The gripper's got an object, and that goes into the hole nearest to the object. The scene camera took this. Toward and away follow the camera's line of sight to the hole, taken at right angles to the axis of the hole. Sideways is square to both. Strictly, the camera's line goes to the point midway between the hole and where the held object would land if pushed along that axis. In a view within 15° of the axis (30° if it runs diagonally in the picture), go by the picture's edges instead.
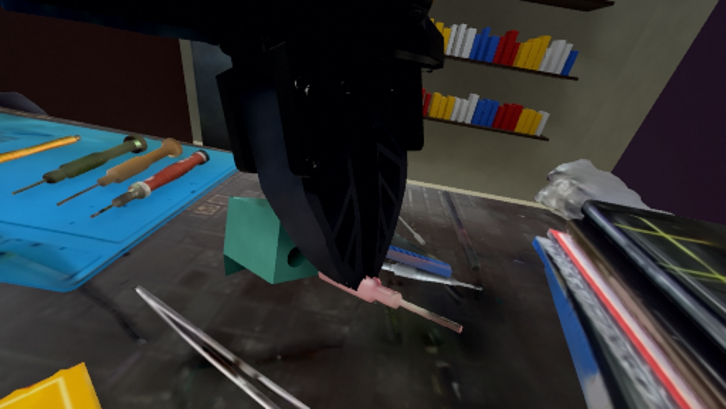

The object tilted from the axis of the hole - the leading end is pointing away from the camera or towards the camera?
towards
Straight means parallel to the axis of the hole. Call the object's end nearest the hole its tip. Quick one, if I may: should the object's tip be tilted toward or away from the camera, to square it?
Away
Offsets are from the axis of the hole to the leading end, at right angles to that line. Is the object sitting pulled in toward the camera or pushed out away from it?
Pushed out away from the camera, 5.5 mm.
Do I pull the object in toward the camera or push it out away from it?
Pull it in toward the camera, 5.5 mm.
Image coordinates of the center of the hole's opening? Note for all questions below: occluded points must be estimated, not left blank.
x=296, y=256
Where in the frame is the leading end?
x=326, y=269
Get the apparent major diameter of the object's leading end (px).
22 px
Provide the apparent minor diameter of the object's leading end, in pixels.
14 px
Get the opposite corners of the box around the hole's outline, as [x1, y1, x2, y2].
[287, 246, 305, 267]
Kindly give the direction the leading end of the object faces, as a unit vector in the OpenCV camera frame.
[-0.76, -0.15, 0.63]
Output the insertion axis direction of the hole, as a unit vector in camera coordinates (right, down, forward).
[-0.74, -0.15, 0.65]
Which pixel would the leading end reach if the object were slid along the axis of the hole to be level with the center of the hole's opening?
x=304, y=259
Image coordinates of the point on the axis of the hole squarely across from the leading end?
x=318, y=267
